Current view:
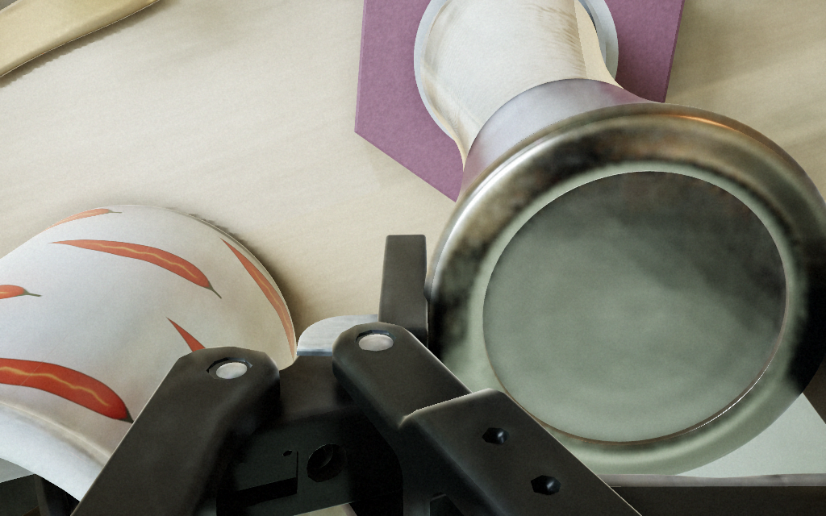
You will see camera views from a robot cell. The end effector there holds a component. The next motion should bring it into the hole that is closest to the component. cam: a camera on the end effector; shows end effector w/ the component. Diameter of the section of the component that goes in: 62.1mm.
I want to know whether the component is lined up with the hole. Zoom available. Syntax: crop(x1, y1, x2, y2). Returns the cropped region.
crop(350, 0, 750, 400)
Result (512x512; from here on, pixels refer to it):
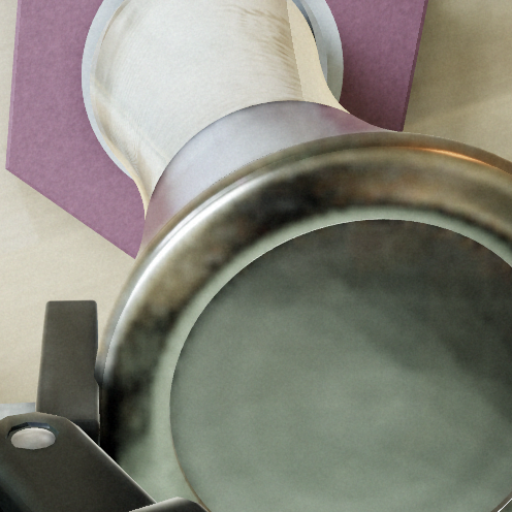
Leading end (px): (204, 83)
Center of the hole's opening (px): (211, 76)
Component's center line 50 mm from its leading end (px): (226, 127)
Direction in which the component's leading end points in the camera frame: [0.00, -0.40, 0.92]
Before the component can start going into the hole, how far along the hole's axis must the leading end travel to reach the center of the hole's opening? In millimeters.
Can't tell exactly when looking along the axis: probably 0 to 29 mm. A look from the side would help.
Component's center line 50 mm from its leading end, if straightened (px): (217, 116)
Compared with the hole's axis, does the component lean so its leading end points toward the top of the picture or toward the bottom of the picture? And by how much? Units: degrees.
Up, 2.9°
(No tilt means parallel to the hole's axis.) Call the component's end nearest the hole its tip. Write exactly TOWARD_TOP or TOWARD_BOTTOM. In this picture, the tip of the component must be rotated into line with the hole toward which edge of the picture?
TOWARD_BOTTOM
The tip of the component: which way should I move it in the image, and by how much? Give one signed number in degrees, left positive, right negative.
-2.3°
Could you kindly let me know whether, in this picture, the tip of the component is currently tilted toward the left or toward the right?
The tip is tilted toward the left.
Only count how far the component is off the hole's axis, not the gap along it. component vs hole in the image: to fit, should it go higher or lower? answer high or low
high
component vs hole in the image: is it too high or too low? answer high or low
low
